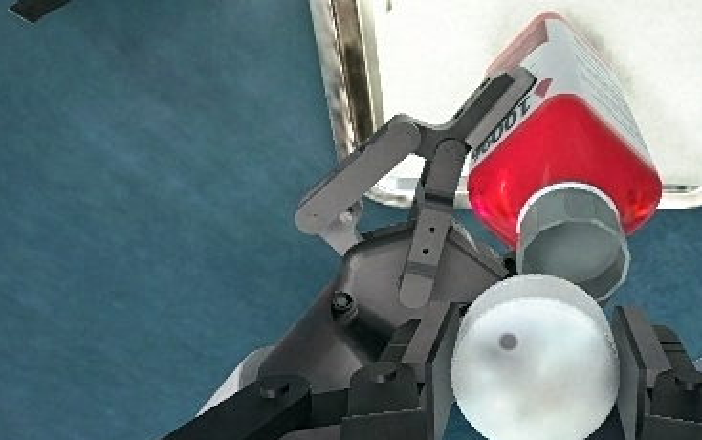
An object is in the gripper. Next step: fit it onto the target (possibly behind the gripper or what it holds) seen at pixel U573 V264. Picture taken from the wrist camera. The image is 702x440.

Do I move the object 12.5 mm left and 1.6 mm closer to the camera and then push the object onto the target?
Not yet. That move goes the wrong way. Swing the object's rear end 20° farther from the camera, pivoting on its leading end. Shift the object 12.5 mm right and 1.6 mm closer to the camera. Then push it straight on.
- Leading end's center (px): (534, 346)
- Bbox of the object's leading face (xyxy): [457, 272, 612, 416]
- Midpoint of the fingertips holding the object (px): (535, 347)
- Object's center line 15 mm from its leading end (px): (535, 373)
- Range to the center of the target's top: 18.6 cm
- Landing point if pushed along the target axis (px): (533, 271)
